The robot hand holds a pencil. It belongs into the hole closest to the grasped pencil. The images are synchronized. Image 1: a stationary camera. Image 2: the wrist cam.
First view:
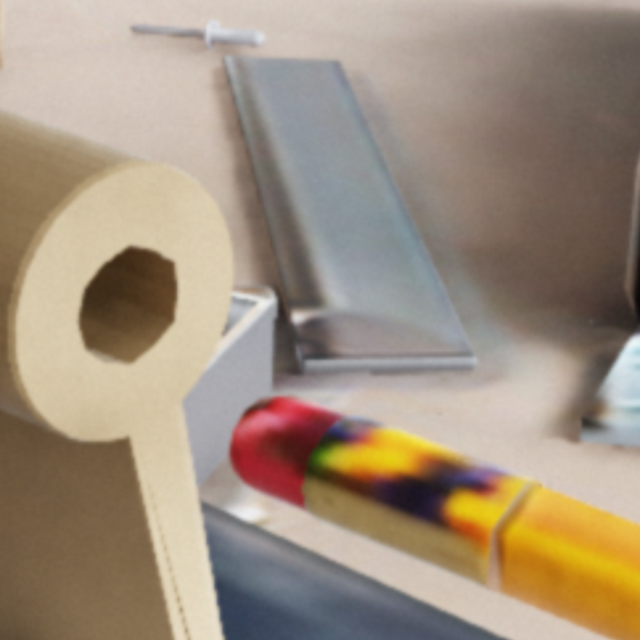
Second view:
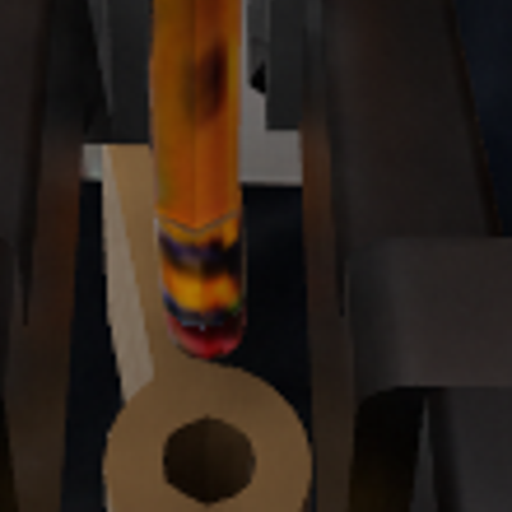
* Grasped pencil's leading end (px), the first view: (258, 435)
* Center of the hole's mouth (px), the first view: (130, 305)
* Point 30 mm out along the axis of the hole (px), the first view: (457, 432)
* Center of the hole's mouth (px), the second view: (208, 460)
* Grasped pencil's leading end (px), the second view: (205, 334)
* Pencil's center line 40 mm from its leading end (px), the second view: (198, 75)
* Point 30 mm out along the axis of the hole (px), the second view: (211, 290)
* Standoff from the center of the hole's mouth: 12.2 mm
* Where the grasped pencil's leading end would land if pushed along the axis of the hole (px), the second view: (204, 400)
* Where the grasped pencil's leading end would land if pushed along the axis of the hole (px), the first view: (134, 385)
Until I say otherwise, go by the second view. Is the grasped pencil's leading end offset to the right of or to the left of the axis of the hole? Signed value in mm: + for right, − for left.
-0.5
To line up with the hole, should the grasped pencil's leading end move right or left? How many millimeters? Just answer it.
Right, 0.5 mm
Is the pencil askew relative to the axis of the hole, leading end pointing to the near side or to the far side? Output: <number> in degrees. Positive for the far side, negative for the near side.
-0.4
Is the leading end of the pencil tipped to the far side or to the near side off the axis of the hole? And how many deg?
Near side, 0.4 deg
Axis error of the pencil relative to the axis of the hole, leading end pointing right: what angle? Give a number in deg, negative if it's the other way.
+1.3
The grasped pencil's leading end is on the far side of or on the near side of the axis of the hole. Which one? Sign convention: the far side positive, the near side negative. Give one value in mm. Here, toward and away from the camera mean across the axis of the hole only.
+6.3
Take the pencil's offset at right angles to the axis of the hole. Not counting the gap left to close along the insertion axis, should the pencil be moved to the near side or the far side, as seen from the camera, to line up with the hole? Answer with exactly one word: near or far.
near
